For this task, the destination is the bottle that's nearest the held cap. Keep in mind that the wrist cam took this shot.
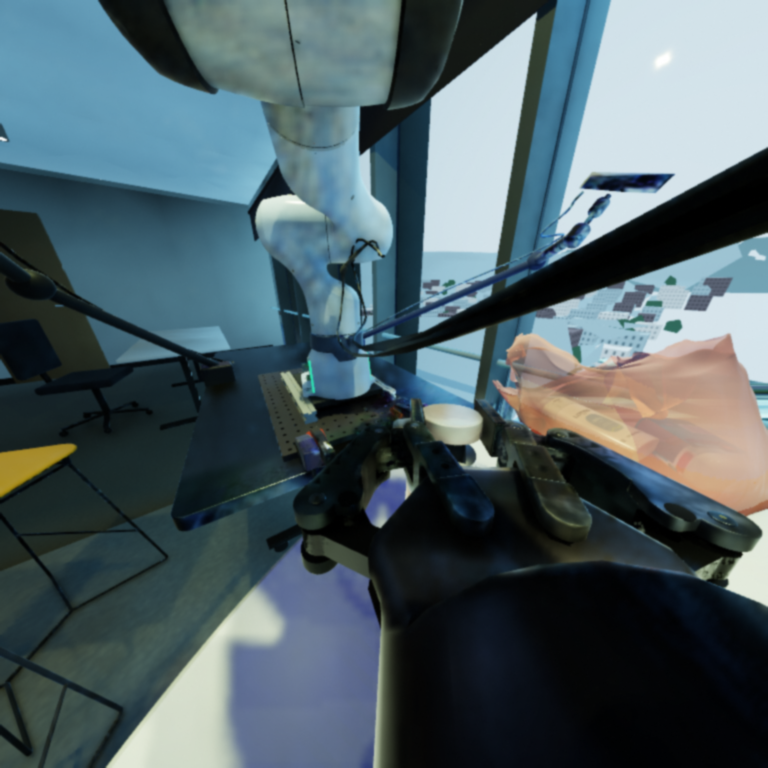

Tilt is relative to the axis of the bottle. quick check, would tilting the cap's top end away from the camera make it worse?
yes
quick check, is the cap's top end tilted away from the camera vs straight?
yes
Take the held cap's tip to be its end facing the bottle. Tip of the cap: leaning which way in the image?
Right
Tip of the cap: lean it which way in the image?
Left
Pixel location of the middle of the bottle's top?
(449, 450)
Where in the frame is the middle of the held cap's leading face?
(449, 430)
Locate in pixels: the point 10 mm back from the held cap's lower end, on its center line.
(450, 416)
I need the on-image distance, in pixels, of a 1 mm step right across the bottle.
1.5
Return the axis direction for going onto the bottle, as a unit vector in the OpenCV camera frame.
[-0.01, 0.92, 0.38]
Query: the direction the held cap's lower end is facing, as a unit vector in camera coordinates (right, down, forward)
[0.00, 0.97, 0.25]
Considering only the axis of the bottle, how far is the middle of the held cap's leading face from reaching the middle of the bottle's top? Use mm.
15.5 mm
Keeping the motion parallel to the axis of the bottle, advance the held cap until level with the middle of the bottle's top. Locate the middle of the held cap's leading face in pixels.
(446, 449)
